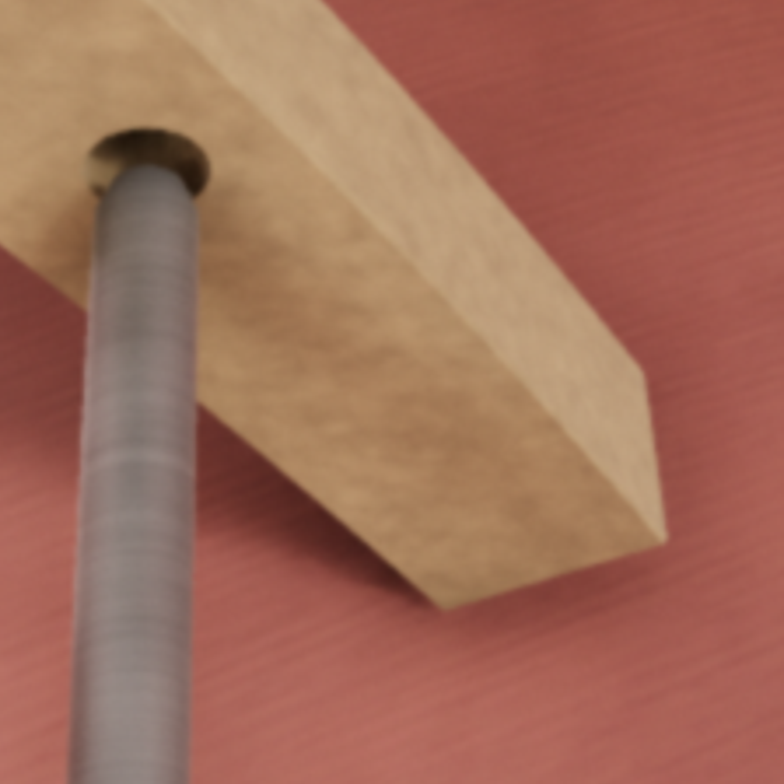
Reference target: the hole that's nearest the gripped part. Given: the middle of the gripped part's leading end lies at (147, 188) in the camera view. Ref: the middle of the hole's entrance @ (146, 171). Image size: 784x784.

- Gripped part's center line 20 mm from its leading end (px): (140, 409)
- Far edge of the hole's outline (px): (146, 212)
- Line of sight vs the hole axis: 46 degrees
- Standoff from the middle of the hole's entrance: 0 mm
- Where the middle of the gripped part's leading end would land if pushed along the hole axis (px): (147, 187)
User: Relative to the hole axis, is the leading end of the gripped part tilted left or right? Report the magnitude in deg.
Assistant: 1 degree right
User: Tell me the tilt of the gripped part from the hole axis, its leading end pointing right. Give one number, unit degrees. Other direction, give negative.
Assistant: 1
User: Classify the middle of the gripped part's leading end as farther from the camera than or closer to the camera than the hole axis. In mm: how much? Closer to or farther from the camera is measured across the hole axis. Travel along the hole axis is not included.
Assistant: 2 mm farther
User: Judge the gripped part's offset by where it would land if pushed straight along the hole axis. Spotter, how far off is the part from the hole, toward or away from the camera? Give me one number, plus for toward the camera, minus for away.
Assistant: -2 mm
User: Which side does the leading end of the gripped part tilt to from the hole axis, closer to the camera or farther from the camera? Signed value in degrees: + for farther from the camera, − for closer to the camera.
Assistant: 1
